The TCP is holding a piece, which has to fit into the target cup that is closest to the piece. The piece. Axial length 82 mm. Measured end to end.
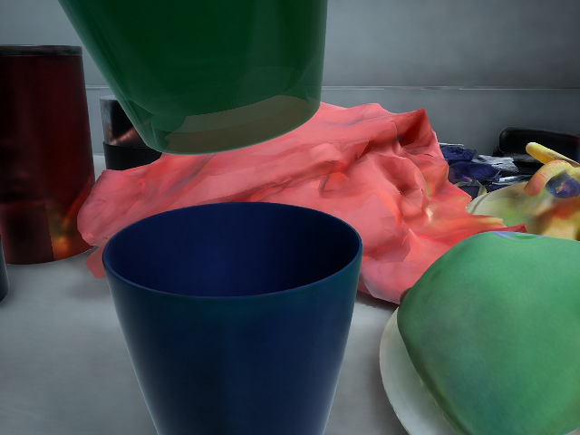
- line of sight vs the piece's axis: 73.3 degrees
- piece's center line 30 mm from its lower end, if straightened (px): [227, 6]
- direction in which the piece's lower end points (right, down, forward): [0.17, 0.86, 0.49]
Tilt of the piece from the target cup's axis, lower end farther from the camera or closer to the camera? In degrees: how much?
farther, 10.2 degrees
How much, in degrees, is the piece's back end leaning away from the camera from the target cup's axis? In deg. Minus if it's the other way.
-10.2
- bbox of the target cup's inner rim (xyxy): [107, 205, 357, 297]
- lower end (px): [233, 120]
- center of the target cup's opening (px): [236, 240]
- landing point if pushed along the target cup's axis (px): [238, 240]
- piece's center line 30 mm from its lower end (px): [206, 8]
